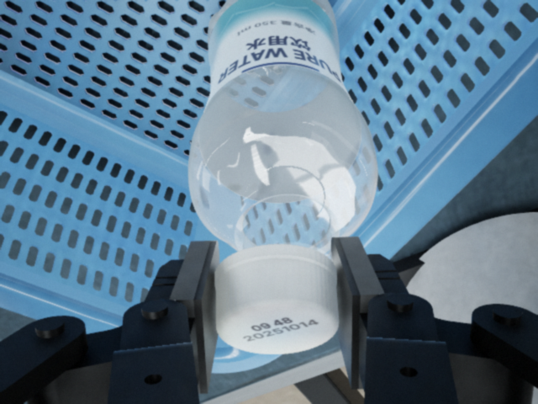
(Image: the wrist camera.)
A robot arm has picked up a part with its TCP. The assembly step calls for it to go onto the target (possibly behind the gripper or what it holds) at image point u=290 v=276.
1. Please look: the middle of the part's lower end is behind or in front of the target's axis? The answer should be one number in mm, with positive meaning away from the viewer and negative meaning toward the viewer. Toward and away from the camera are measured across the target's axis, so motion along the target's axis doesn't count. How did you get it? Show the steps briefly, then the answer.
Leading end at (275, 276), target at (290, 276)
Gap along the axis ≈ 5.7 mm
Pushed straight on, it lands at (274, 260)
Its miss has a component of 17.8 px toward the viewer
Scale that way ≈ 2.73 px/mm
Offset = 17.8 / 2.73 = 6.5 mm
=> -6.5

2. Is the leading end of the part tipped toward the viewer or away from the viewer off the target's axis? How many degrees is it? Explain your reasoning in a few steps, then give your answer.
Leading end at (275, 276)
10 mm back along its center line: (277, 312)
If it were straight, that would be at (276, 306)
The difference has a component of 7.1 px away from the viewer
At about 2.8 px/mm, that's 7.1 / 2.8 = 2.5 mm
Its back end leans asin(2.5 / 10) = 14° that way, so its leading end points toward the viewer
=> toward, 14°

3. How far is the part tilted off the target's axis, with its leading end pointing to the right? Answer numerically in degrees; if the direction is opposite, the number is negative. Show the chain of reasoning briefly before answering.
Leading end at (275, 276)
10 mm back along its center line: (277, 312)
If it were straight, that would be at (276, 306)
The difference has a component of 0.4 px to the left
At about 4.2 px/mm, that's 0.4 / 4.2 = 0.1 mm
Its back end leans asin(0.1 / 10) = 1° that way, so its leading end points to the right
=> 1

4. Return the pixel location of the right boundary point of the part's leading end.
(336, 273)

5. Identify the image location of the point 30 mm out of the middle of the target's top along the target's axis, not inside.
(297, 373)

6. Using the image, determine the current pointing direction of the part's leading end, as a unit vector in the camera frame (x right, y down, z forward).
[-0.03, -0.81, 0.59]

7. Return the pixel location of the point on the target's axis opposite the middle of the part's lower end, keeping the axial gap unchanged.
(291, 293)
